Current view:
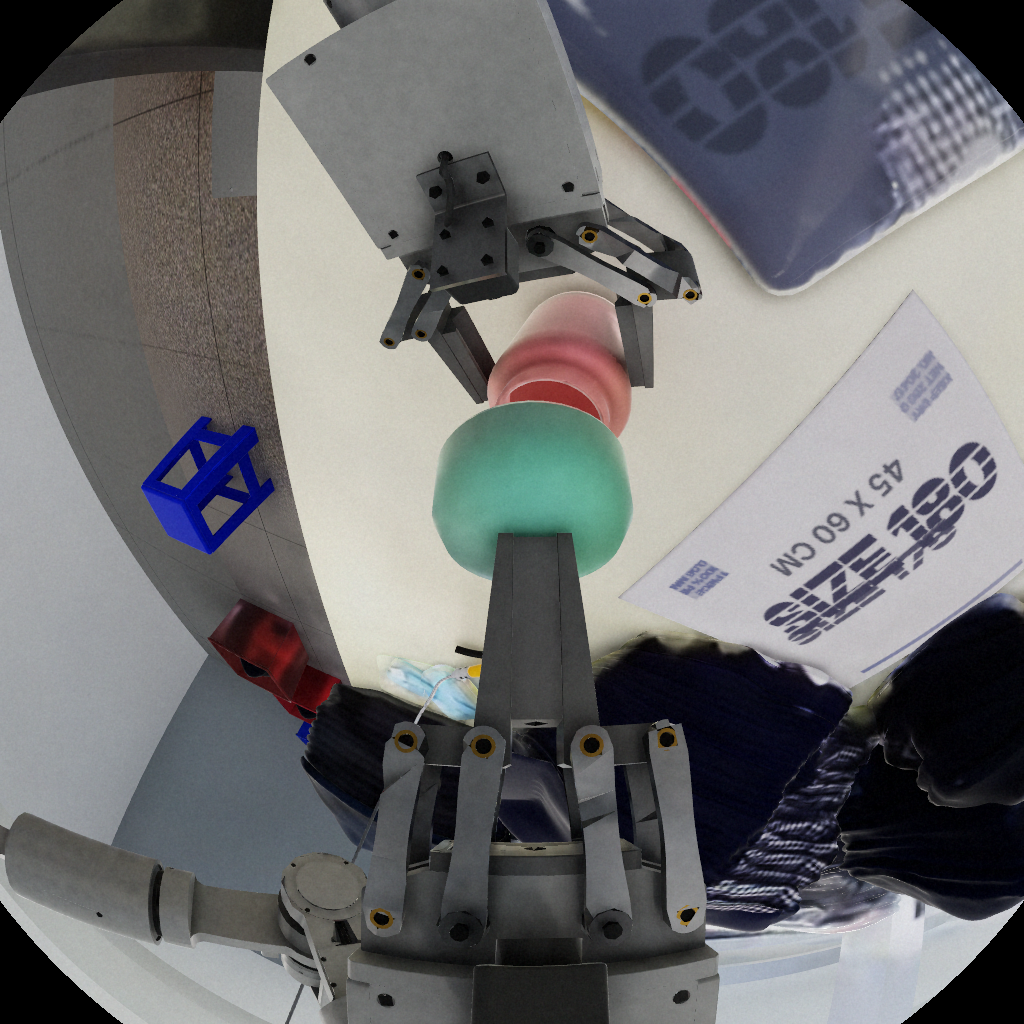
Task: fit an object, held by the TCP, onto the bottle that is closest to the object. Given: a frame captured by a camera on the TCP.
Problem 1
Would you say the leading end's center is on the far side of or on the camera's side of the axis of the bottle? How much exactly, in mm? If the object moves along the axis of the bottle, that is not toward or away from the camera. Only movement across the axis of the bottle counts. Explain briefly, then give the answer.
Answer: Leading end at (531, 470), bottle at (549, 426)
Gap along the axis ≈ 47.1 mm
Pushed straight on, it lands at (552, 410)
Its miss has a component of 15.3 px towards the camera
Scale that way ≈ 1.73 px/mm
Offset = 15.3 / 1.73 = 8.8 mm
Answer: camera's side, 8.8 mm
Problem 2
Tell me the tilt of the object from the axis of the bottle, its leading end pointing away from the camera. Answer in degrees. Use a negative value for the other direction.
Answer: -4
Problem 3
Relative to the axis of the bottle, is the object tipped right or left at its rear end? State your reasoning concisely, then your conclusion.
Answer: Leading end at (531, 470)
30 mm back along its center line: (532, 532)
If it were straight, that would be at (513, 523)
The difference has a component of 21.2 px right
At about 2.87 px/mm, that's 21.2 / 2.87 = 7.4 mm
Its rear end leans asin(7.4 / 30) = 14° that way, so its leading end points left
Answer: right
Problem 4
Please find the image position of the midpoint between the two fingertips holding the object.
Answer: (534, 557)
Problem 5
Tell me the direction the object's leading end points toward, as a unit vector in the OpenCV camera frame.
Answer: [0.02, -0.78, 0.63]
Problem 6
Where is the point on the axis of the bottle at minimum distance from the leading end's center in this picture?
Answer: (528, 487)
